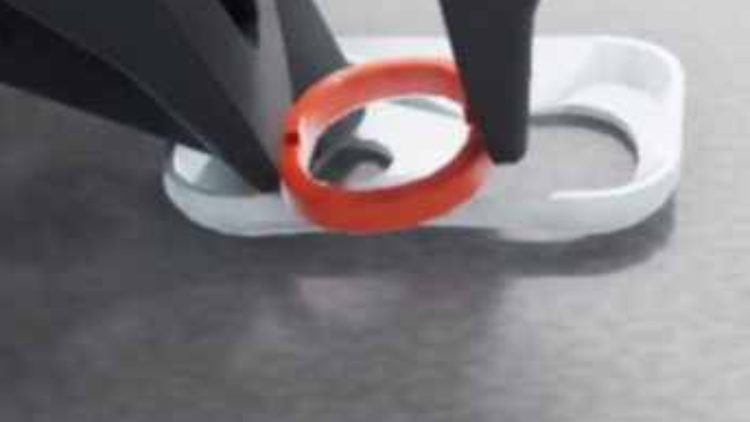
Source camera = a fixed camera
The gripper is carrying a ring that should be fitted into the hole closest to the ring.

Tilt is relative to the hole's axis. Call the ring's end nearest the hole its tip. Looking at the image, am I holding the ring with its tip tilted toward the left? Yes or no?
No

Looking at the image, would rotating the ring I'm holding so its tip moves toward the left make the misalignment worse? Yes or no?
No

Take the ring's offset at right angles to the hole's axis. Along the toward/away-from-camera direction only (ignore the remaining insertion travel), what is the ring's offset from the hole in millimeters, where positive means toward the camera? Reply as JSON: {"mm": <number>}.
{"mm": 14.3}

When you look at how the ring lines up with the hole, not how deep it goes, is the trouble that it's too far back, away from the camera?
No

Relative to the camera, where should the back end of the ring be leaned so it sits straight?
Away from the camera

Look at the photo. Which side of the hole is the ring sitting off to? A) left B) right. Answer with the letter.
A

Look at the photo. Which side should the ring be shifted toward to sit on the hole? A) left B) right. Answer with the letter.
B
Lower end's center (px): (392, 158)
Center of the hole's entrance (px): (427, 117)
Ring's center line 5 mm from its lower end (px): (383, 116)
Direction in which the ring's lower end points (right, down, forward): [0.14, 0.85, 0.50]
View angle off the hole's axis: 62 degrees
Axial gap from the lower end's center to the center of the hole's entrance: 3.1 mm
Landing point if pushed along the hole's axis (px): (393, 185)
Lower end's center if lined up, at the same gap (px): (426, 91)
